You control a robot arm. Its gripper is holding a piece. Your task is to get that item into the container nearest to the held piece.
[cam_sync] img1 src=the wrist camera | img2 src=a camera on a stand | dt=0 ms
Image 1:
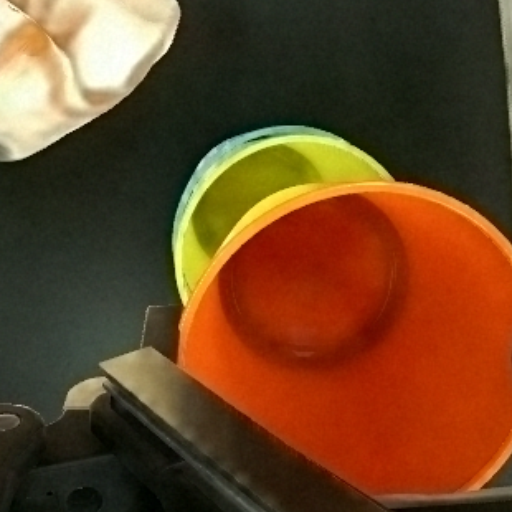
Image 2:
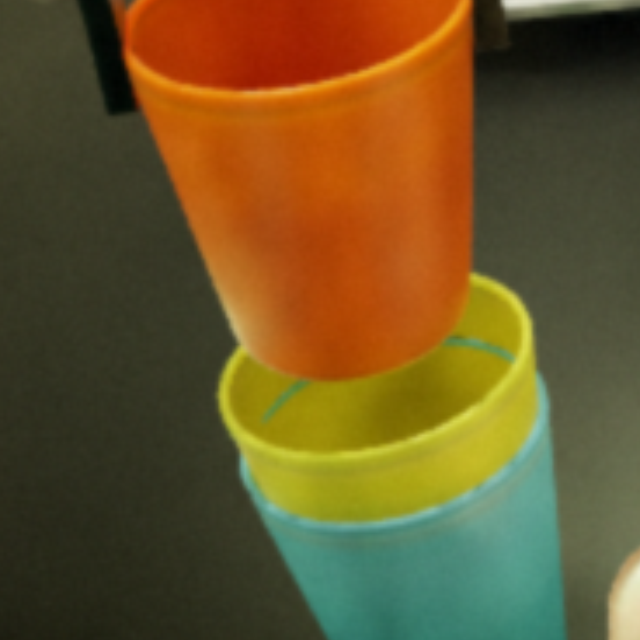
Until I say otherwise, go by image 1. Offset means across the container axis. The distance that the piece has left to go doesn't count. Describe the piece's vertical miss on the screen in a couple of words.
Too far down

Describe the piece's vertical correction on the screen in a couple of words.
Move it up

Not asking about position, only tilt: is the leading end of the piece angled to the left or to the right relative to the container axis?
Right

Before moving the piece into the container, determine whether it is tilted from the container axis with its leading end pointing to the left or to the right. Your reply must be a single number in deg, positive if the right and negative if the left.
5

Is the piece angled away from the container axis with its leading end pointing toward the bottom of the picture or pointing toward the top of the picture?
Down

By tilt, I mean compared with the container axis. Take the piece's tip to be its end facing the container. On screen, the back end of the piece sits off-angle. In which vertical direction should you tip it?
Down
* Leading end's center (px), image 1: [312, 276]
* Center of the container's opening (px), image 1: [299, 259]
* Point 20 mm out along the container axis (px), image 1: [313, 277]
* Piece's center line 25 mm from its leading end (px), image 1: [324, 298]
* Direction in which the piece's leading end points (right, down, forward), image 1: [-0.03, -0.20, 0.98]
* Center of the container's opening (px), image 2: [373, 357]
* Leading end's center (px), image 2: [354, 321]
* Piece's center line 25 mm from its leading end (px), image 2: [338, 233]
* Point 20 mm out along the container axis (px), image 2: [353, 288]
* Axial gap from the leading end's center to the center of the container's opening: 9.4 mm
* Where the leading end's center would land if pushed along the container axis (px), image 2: [364, 353]
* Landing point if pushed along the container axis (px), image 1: [306, 268]
